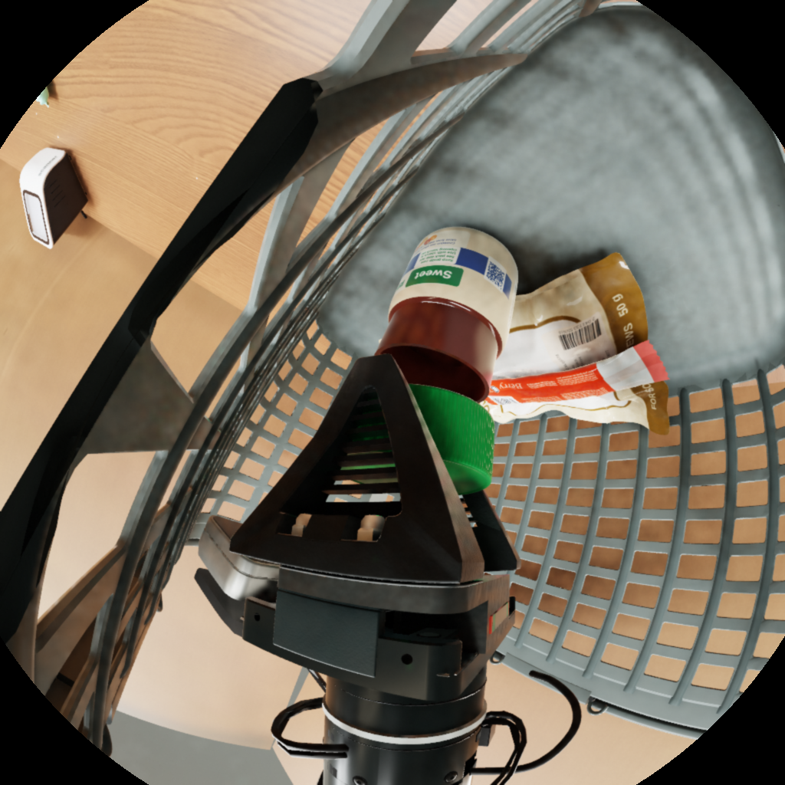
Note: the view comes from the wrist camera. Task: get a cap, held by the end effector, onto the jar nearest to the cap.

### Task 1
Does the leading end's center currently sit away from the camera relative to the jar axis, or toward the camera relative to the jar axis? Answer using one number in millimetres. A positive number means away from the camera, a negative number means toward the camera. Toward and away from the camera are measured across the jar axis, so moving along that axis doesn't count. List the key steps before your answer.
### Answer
Leading end at [415, 424], jar at [429, 379]
Gap along the axis ≈ 26.1 mm
Pushed straight on, it lands at [433, 372]
Its miss has a component of 7.3 px toward the camera
Scale that way ≈ 0.91 px/mm
Offset = 7.3 / 0.91 = 8.0 mm
Answer: -8.0
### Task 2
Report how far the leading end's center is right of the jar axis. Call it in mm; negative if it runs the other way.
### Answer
0.8
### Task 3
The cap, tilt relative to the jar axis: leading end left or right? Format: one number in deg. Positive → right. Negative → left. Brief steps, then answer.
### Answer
Leading end at [415, 424]
10 mm back along its center line: [412, 445]
If it were straight, that would be at [407, 445]
The difference has a component of 4.9 px right
At about 2.38 px/mm, that's 4.9 / 2.38 = 2.1 mm
Its back end leans asin(2.1 / 10) = 12° that way, so its leading end points left
Answer: -12
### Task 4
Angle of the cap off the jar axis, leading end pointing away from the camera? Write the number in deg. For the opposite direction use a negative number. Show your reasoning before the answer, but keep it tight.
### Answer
Leading end at [415, 424]
10 mm back along its center line: [412, 445]
If it were straight, that would be at [407, 445]
The difference has a component of 0.7 px toward the camera
At about 0.51 px/mm, that's 0.7 / 0.51 = 1.4 mm
Its back end leans asin(1.4 / 10) = 8° that way, so its leading end points away from the camera
Answer: 8
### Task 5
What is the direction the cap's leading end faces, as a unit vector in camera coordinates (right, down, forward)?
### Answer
[0.14, -0.86, 0.48]
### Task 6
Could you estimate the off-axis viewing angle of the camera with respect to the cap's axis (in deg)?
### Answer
66
